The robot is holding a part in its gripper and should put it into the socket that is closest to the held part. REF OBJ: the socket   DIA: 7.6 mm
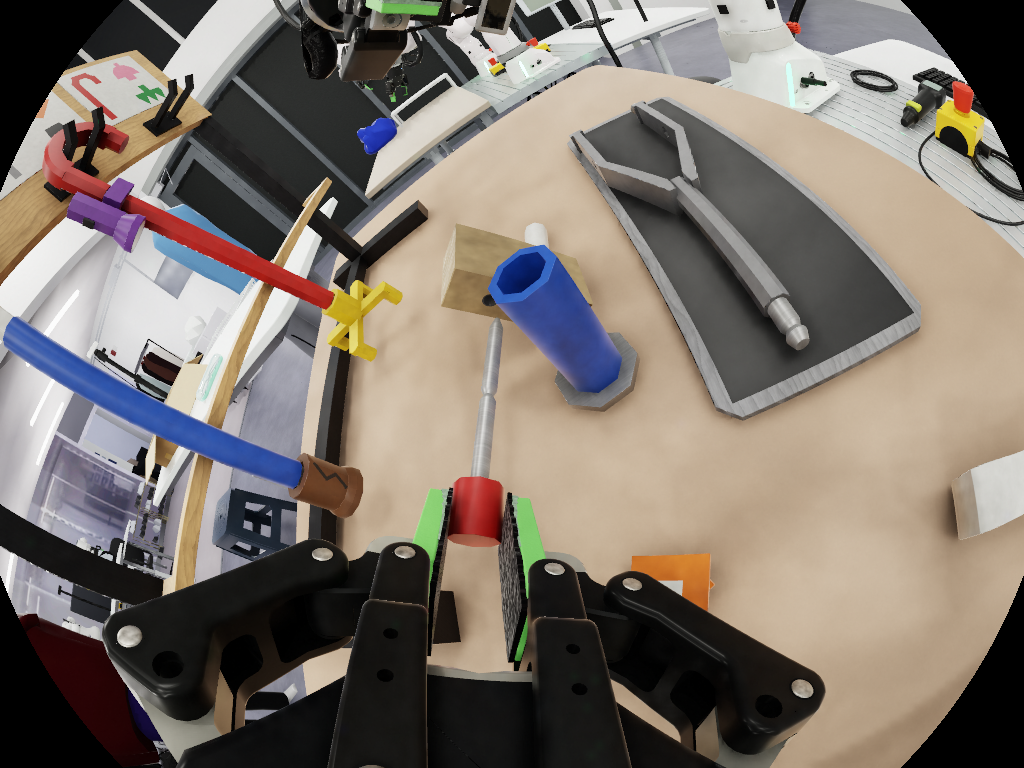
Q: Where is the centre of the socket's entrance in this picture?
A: [490, 300]
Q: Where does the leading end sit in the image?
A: [497, 319]
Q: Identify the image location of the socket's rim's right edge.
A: [497, 299]
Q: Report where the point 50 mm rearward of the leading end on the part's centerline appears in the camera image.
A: [488, 399]
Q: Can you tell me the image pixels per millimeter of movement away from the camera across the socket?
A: 1.4
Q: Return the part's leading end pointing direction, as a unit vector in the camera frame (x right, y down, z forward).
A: [0.05, -0.79, 0.61]
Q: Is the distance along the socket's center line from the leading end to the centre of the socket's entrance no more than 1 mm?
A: no
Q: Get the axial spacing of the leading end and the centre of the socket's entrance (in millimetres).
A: 17.6 mm
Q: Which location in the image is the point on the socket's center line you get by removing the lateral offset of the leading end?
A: [492, 322]
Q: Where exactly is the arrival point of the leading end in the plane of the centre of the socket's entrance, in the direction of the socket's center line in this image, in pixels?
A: [494, 296]
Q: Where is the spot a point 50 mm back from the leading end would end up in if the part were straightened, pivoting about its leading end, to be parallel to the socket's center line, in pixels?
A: [506, 401]
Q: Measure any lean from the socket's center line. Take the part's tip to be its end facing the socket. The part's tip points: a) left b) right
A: b
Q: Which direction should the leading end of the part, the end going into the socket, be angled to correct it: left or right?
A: left
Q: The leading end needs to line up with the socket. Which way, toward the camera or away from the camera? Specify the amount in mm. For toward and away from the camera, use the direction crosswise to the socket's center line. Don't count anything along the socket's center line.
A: away, 2.2 mm
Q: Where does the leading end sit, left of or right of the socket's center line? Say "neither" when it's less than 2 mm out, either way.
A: right
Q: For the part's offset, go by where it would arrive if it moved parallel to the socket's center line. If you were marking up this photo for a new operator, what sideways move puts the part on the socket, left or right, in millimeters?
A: Left, 2.7 mm
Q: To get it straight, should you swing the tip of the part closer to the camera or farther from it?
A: closer
